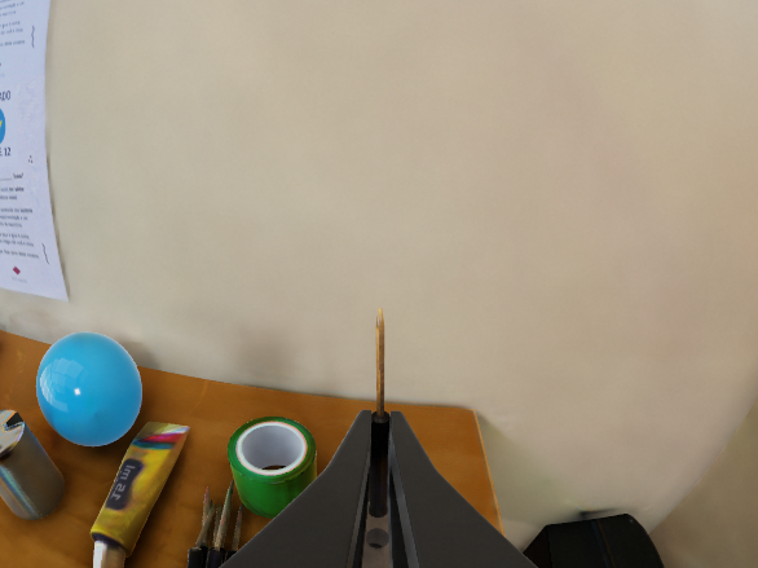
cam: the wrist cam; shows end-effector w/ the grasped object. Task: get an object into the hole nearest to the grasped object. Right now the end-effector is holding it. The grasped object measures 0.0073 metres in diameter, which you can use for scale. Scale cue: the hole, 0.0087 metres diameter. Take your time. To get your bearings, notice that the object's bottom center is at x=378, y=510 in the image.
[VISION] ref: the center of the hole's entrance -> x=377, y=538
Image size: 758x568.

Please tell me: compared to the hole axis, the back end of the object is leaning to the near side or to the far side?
Far side
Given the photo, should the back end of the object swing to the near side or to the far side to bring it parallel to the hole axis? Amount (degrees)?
Near side, 4°
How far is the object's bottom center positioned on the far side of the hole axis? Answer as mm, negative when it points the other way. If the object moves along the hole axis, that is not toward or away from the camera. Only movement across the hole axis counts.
5.4
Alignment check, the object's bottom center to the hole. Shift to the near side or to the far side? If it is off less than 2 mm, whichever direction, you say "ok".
Near side
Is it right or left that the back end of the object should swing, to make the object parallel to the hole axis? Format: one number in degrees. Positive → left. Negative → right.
-6
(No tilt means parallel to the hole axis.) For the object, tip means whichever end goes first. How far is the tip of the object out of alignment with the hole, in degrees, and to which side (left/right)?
6 degrees, right
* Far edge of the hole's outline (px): x=379, y=528
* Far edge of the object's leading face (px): x=379, y=503
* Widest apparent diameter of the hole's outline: 24 px
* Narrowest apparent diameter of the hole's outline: 20 px
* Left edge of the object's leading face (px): x=367, y=509
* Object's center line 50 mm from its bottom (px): x=380, y=405
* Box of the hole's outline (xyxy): [365, 528, 389, 548]
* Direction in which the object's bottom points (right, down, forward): [0.00, 0.93, 0.37]
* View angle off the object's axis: 35°
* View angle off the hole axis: 27°
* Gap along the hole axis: 11.5 mm
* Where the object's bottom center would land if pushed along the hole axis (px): x=374, y=525
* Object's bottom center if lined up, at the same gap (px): x=380, y=524
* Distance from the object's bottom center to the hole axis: 5.7 mm
